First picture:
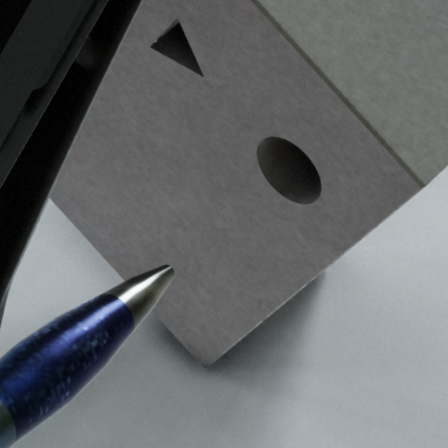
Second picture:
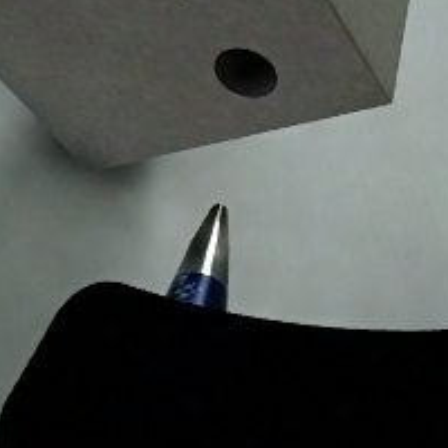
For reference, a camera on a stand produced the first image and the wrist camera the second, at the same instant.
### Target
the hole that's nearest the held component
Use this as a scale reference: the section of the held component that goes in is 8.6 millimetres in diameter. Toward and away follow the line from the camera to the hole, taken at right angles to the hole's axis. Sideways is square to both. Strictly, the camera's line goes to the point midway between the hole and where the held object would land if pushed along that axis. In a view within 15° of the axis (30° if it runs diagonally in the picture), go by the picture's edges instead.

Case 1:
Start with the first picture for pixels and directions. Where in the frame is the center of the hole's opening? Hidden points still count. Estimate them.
(288, 170)
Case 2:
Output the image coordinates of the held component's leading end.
(168, 271)
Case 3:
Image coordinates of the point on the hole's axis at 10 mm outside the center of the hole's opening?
(250, 205)
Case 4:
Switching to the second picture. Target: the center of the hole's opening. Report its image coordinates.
(245, 73)
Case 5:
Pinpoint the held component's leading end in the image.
(219, 209)
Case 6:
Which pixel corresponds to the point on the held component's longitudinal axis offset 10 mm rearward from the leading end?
(205, 264)
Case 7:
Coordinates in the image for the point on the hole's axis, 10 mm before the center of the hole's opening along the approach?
(230, 109)
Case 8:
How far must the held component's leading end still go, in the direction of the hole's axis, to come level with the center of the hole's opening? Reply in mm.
34.3 mm
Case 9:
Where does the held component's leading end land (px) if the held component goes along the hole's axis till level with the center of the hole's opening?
(275, 60)
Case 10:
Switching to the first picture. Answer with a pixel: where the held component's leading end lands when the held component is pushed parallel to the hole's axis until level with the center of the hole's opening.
(305, 147)
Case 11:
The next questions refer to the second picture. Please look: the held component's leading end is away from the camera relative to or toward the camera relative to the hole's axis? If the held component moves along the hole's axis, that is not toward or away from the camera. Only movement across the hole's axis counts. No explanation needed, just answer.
Toward
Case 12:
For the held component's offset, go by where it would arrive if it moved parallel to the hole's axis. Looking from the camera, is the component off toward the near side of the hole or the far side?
Near side
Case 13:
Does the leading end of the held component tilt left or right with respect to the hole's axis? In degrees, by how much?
Left, 5°
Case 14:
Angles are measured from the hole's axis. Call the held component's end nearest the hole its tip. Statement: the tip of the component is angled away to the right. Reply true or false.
false
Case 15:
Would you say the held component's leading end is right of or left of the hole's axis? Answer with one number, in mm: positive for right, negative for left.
4.4
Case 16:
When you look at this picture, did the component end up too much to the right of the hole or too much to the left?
right
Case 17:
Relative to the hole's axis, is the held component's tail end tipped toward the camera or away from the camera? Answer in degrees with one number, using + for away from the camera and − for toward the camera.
-9
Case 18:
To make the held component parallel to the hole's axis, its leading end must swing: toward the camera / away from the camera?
Toward
